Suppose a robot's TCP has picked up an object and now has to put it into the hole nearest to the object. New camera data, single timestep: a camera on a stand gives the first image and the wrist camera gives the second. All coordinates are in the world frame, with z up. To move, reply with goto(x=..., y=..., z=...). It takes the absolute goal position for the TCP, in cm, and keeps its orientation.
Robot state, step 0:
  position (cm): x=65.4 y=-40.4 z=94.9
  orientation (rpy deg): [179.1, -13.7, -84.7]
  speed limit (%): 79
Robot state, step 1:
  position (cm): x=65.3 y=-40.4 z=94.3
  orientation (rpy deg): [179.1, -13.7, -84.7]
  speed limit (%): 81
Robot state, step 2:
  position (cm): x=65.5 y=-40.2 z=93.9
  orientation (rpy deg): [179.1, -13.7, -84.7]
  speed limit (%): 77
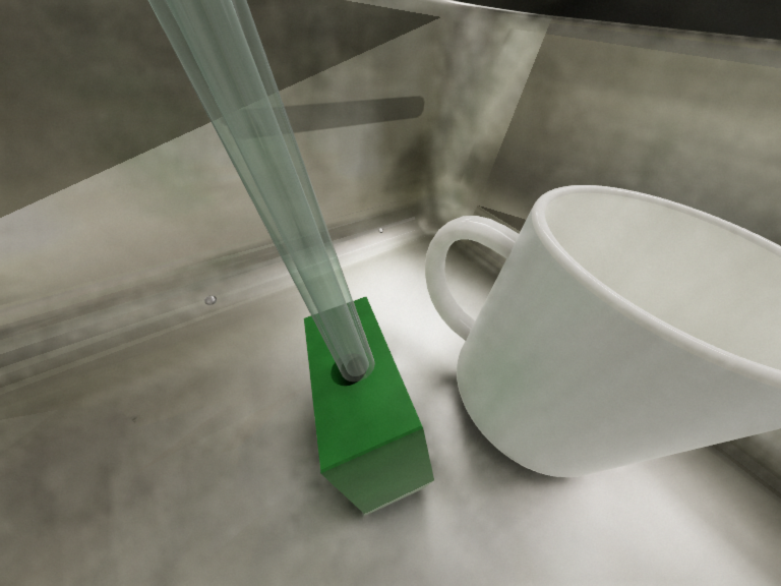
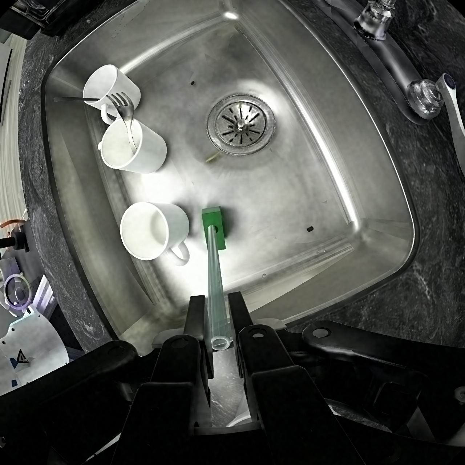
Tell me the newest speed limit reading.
77%
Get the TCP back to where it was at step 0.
goto(x=65.4, y=-40.4, z=94.9)
